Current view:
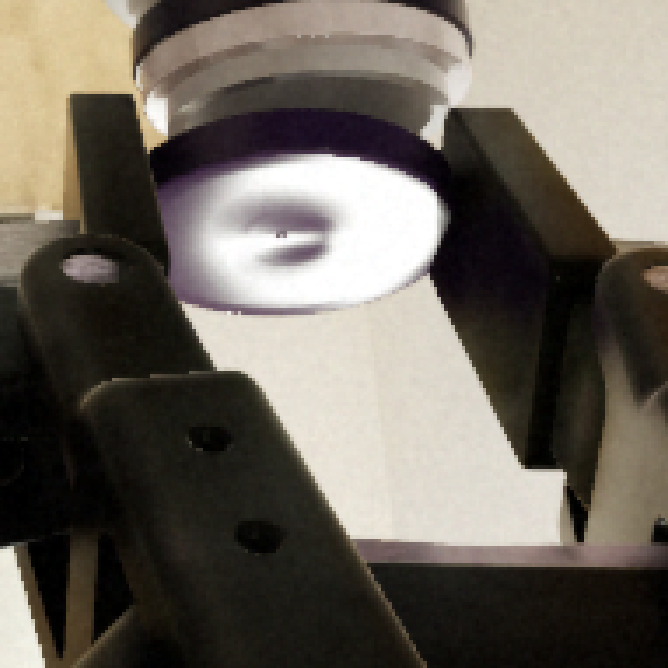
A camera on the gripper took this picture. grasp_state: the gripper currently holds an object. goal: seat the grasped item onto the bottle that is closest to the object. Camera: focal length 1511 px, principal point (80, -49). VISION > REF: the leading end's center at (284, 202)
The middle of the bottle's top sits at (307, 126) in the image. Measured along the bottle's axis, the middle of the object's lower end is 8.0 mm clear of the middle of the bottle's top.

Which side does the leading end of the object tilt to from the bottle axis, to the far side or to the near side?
far side

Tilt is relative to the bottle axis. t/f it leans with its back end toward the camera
true

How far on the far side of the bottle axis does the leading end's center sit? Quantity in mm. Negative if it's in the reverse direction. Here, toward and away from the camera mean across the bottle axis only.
2.2

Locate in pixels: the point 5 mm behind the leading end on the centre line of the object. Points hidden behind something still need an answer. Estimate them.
(288, 241)

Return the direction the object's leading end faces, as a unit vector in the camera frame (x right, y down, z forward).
[0.00, -0.77, 0.64]

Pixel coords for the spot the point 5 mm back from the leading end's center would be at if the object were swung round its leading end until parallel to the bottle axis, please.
(288, 245)

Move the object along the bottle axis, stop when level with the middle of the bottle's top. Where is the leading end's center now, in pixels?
(277, 135)
